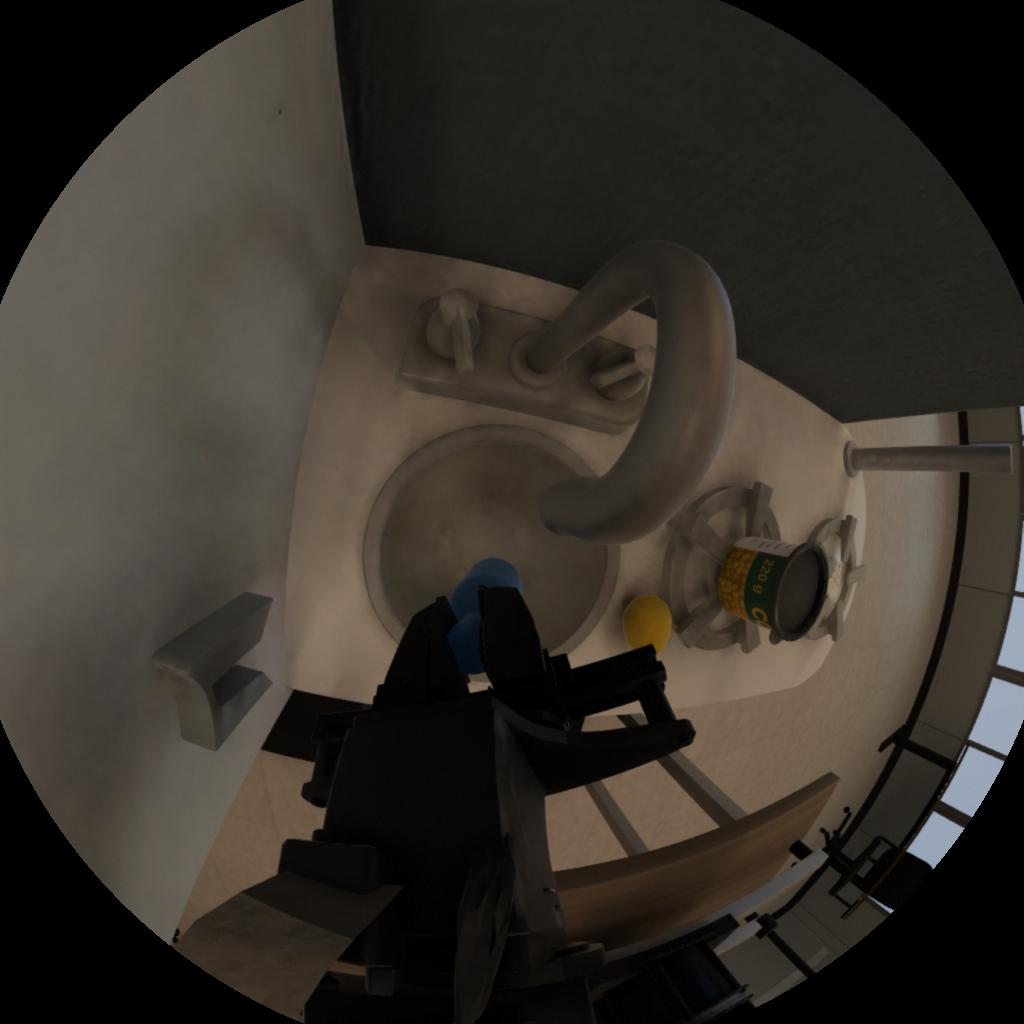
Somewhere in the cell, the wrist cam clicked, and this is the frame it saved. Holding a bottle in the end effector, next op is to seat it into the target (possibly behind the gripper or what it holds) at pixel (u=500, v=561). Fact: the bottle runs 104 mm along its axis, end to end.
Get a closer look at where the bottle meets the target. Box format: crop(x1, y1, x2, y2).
crop(290, 340, 720, 770)
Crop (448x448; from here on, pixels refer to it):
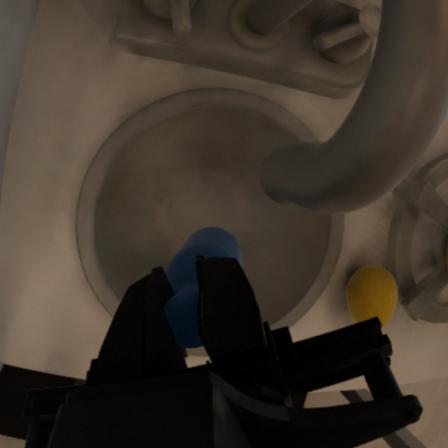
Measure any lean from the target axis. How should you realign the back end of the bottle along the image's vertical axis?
Tilt it down
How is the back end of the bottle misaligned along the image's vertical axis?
Tilted up
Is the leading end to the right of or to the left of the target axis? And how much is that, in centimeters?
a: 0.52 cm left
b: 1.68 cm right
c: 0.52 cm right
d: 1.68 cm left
a
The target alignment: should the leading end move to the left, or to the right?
Right
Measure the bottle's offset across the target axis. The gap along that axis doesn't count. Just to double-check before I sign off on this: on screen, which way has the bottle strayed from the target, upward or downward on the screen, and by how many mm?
Downward, 12.3 mm
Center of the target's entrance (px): x=218, y=230
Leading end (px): x=212, y=255
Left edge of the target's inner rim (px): x=93, y=234
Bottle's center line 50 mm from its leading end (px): x=204, y=278
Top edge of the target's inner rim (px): x=218, y=105
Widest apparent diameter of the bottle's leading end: 59 px
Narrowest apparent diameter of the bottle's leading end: 57 px
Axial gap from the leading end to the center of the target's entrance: 0.71 cm
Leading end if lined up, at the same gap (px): x=221, y=233
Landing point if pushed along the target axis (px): x=210, y=252
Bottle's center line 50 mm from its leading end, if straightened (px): x=232, y=284
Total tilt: 14°
